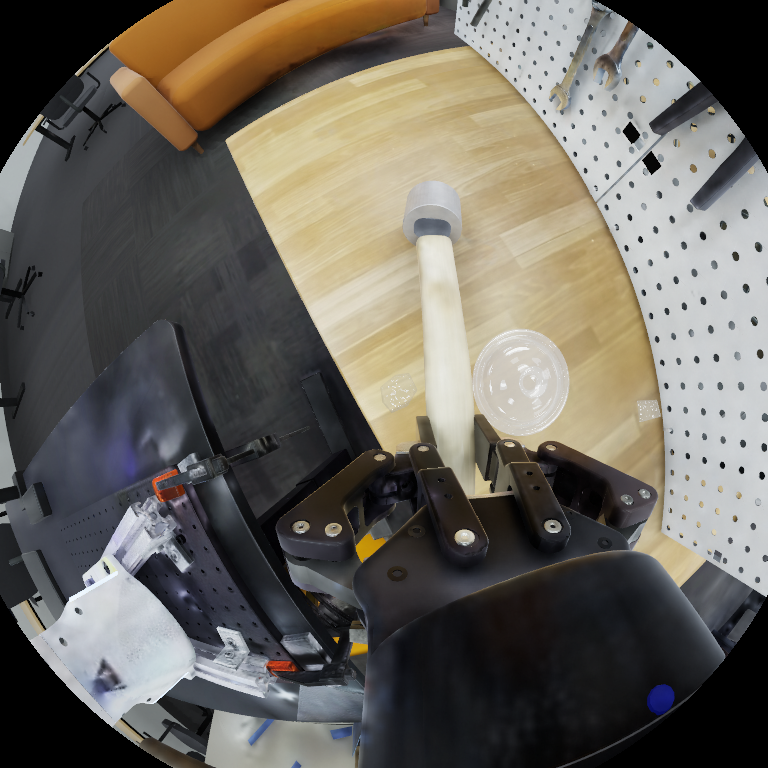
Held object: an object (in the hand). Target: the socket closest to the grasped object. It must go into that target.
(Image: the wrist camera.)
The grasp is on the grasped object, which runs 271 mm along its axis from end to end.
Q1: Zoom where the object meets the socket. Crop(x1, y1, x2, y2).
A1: crop(320, 190, 510, 380)
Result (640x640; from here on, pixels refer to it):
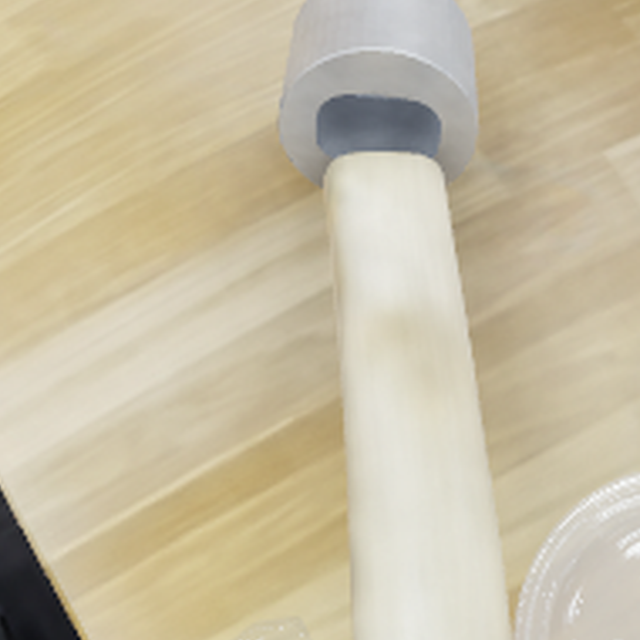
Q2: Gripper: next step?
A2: Swing the object's tail end 7° left and 5° to the near side, pivoting on its leading end. Shift the object 1.5 mm left and 11.9 mm to the near side. Then push it straight in.
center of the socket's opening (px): (378, 131)
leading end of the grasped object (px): (382, 178)
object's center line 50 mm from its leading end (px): (404, 348)
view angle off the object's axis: 44°
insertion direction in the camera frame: [0.14, -0.91, 0.40]
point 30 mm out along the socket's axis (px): (373, 215)
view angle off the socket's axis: 36°
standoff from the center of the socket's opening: 2.4 mm
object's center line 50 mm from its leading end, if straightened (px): (373, 333)
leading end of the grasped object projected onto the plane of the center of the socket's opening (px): (382, 172)
